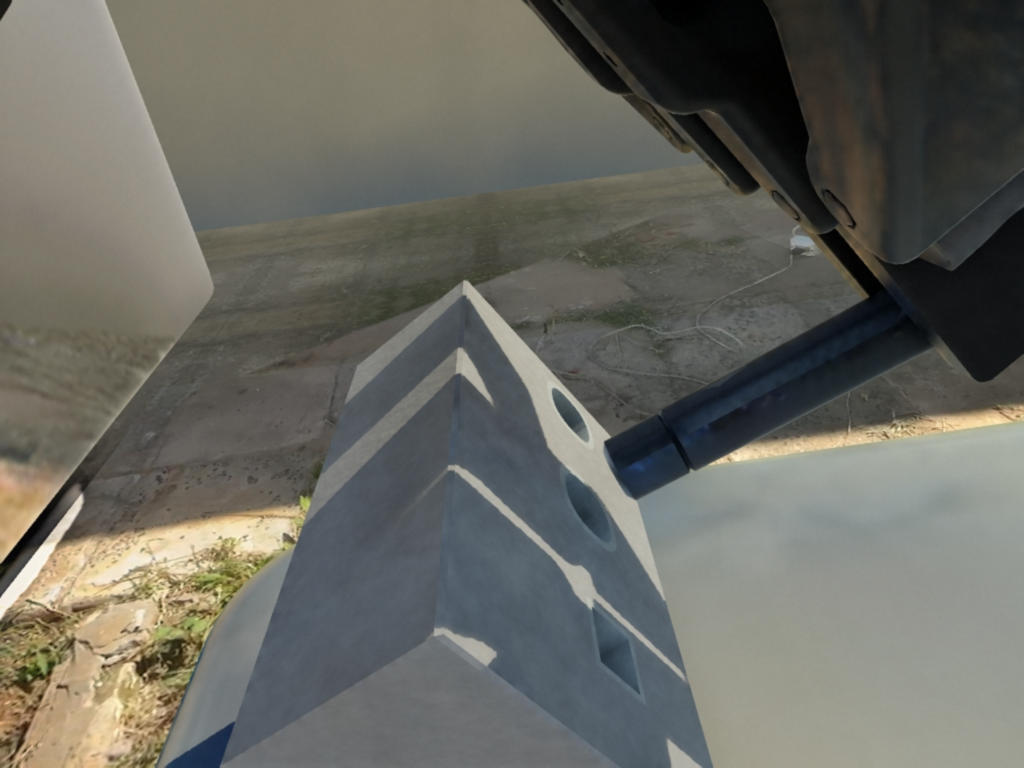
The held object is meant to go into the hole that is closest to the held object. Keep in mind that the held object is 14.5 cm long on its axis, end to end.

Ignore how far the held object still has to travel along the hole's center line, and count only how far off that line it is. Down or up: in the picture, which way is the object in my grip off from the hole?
up
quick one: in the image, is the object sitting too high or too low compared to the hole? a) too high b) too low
a
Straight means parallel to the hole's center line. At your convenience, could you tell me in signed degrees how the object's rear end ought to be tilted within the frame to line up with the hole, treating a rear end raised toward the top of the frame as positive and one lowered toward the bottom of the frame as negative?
+5°
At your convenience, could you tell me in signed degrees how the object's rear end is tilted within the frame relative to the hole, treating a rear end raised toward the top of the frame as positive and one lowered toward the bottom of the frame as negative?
-5°
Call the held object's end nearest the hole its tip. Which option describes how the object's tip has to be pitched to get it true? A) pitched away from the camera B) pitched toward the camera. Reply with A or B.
A
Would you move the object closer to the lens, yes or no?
Yes
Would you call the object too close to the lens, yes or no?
No
